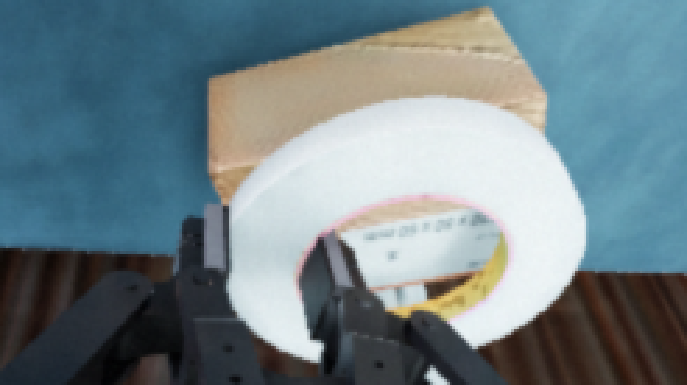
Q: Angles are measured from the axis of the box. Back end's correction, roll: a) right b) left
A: a
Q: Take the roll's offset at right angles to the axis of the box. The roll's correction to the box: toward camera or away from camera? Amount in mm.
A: Away from camera, 6.2 mm.
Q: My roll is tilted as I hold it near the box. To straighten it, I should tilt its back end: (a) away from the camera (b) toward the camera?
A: b
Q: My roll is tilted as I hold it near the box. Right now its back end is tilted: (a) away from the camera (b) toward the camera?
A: a
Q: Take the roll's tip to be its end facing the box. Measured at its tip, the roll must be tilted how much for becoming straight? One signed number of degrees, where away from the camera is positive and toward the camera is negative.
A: +2°
